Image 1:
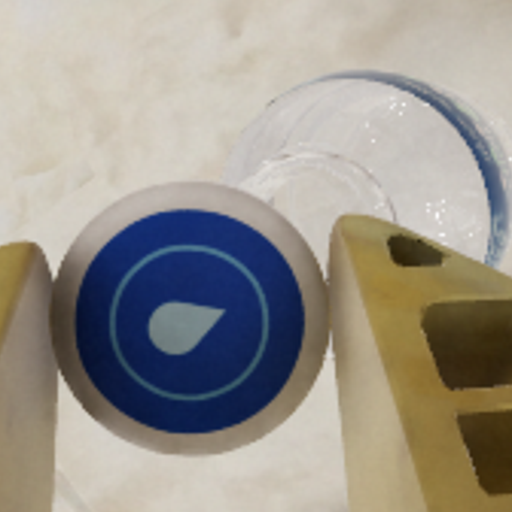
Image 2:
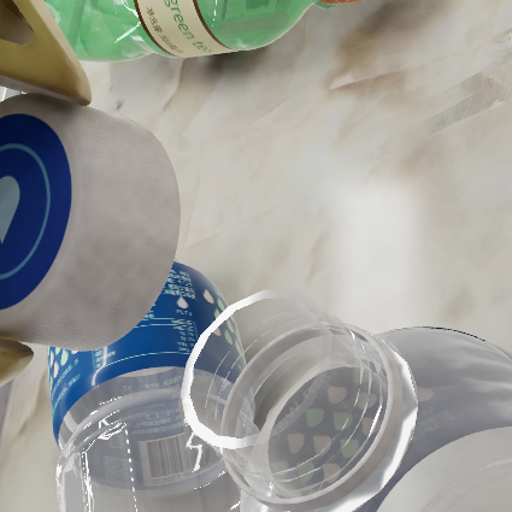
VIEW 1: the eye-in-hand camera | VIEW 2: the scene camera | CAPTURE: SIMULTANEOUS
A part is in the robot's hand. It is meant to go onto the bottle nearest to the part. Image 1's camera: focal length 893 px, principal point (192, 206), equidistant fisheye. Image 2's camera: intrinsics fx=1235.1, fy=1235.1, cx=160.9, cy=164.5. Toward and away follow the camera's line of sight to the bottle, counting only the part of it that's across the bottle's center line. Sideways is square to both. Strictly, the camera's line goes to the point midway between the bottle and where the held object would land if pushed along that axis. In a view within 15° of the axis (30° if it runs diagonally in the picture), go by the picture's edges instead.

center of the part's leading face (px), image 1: (193, 305)
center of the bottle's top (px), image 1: (284, 250)
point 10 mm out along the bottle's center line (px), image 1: (264, 259)
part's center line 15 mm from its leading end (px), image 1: (188, 323)
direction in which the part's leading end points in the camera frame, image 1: [0.03, -0.01, 1.00]
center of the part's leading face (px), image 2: (93, 231)
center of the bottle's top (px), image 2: (254, 365)
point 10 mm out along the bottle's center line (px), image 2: (216, 332)
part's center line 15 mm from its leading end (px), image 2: (4, 211)
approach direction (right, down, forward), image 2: [0.58, 0.56, 0.59]
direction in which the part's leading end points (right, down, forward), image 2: [0.68, 0.21, 0.71]
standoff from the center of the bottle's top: 37 mm
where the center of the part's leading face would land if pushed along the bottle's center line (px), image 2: (245, 363)
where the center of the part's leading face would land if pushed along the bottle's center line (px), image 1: (286, 261)
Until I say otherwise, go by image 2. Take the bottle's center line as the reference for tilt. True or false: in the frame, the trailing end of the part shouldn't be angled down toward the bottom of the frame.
True
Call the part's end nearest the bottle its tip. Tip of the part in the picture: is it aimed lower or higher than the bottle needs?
higher
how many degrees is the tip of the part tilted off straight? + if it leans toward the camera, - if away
-10°
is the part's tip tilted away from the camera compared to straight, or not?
yes
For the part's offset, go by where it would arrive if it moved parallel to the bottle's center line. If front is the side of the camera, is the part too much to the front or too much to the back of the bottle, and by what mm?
Too much to the back, 2 mm.
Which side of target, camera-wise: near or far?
Far.
